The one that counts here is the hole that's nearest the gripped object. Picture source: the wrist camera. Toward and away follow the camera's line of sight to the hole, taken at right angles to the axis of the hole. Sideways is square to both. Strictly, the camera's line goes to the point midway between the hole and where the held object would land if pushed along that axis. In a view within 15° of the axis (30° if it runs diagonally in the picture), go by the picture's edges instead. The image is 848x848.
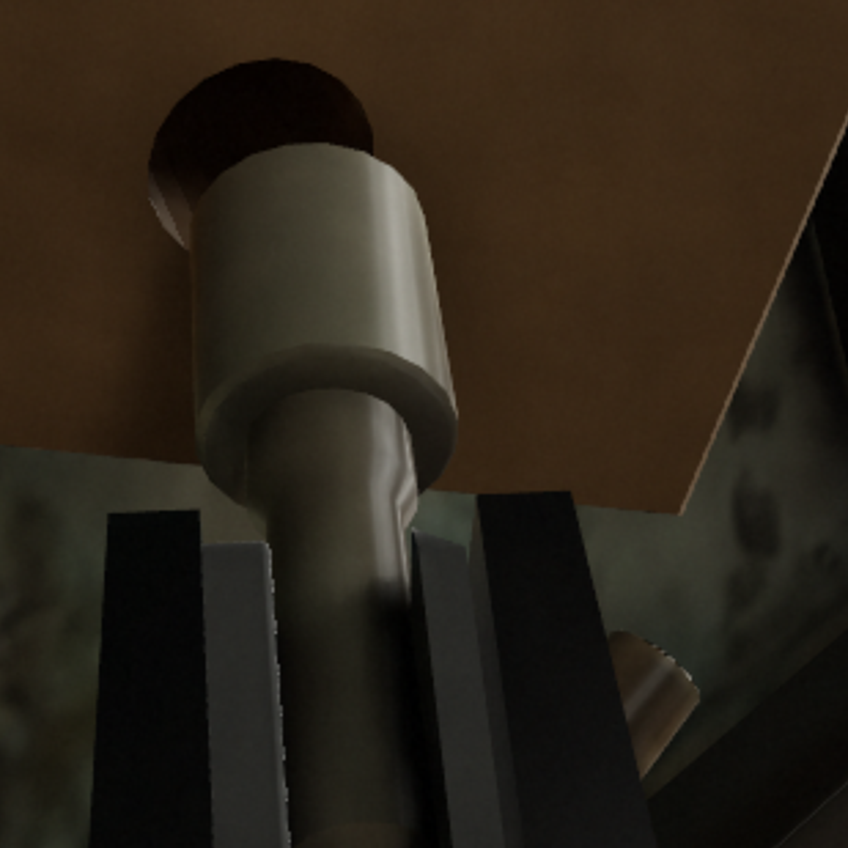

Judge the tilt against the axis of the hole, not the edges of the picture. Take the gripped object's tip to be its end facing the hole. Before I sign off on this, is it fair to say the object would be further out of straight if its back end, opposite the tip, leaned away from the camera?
Yes

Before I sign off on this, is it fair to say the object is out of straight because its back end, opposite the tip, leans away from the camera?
Yes

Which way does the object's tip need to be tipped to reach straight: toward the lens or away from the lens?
Away from the lens, by 6°.

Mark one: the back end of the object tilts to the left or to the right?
left
